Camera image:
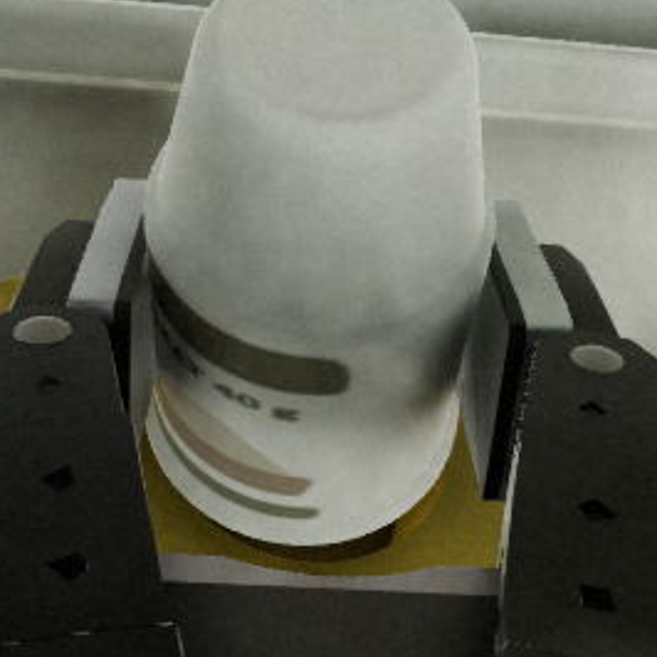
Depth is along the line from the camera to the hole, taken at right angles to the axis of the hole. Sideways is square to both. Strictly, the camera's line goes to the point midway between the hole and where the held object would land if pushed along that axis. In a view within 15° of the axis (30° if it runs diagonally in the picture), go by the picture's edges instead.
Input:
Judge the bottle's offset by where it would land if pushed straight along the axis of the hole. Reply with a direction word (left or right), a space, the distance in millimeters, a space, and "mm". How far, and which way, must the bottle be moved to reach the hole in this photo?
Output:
right 1.3 mm
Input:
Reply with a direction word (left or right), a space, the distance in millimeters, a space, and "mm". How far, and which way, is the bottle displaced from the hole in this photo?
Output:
left 1.3 mm
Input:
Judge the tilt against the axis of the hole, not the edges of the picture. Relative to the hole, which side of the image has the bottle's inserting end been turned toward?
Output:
Right
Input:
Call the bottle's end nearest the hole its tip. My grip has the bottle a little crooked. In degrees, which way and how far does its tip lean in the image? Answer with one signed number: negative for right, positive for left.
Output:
-11°
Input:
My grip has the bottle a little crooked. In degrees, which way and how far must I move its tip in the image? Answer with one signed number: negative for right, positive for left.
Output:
11°
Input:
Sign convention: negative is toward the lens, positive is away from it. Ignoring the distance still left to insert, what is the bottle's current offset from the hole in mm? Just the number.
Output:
-3.4
